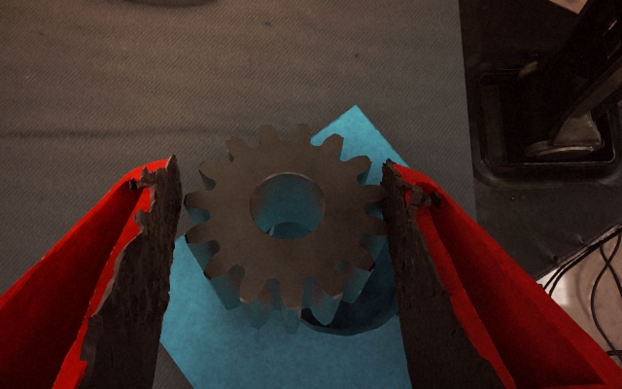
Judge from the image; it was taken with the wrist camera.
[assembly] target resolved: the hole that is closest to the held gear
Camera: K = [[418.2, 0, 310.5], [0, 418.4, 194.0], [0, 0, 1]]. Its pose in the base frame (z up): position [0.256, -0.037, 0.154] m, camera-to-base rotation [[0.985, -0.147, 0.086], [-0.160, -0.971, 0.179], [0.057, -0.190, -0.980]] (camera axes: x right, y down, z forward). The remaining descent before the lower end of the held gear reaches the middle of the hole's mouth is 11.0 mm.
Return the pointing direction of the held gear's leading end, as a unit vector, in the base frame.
[-0.03, -0.29, -0.96]
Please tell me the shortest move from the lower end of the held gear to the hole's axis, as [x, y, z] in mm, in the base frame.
[15.2, -3.4, 0.0]
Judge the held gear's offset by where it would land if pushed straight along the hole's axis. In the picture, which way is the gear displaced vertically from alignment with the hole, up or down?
Up
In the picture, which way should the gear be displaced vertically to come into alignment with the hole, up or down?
Down
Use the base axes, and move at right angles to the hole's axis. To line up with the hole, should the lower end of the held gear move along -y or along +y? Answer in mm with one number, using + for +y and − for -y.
-3.4
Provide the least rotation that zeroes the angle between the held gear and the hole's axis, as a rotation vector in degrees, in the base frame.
[17, -2, 0]
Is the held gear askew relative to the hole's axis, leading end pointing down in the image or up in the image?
Down
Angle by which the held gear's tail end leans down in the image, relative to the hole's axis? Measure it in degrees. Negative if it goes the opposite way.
-17.1
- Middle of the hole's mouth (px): [343, 254]
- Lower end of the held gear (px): [288, 249]
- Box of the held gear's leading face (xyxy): [206, 178, 369, 333]
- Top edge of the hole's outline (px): [341, 179]
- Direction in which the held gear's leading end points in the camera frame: [-0.04, 0.47, 0.88]
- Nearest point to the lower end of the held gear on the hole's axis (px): [348, 252]
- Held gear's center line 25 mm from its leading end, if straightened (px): [289, 241]
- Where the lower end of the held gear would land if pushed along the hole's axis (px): [288, 251]
